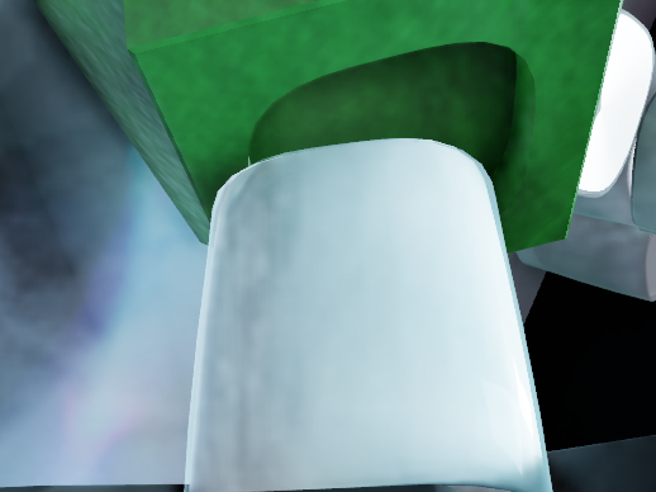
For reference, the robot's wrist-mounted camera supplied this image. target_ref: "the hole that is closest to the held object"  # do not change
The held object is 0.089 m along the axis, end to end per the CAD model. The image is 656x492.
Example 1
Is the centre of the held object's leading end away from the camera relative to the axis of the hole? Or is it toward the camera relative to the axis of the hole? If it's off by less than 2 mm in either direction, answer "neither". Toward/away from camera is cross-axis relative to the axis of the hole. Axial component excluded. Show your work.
Leading end at (359, 243), hole at (396, 172)
Gap along the axis ≈ 9.7 mm
Pushed straight in, it lands at (351, 217)
Its miss has a component of 28.4 px away from the camera
Scale that way ≈ 2.3 px/mm
Offset = 28.4 / 2.3 = 12.3 mm
So: away

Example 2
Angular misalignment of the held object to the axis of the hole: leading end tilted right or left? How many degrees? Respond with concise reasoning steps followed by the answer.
Leading end at (359, 243)
50 mm back along its center line: (366, 396)
If it were straight, that would be at (405, 401)
The difference has a component of 33.7 px left
At about 4.13 px/mm, that's 33.7 / 4.13 = 8.2 mm
Its tail end leans asin(8.2 / 50) = 9° that way, so its leading end points right
So: right, 9°

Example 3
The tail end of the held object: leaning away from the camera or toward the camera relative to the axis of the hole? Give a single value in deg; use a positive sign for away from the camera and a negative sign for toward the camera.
-8

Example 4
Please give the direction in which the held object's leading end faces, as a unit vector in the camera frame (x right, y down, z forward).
[-0.03, -0.79, 0.62]

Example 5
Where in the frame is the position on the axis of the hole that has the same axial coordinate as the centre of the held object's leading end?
(405, 198)

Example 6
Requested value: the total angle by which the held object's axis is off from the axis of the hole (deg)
12°
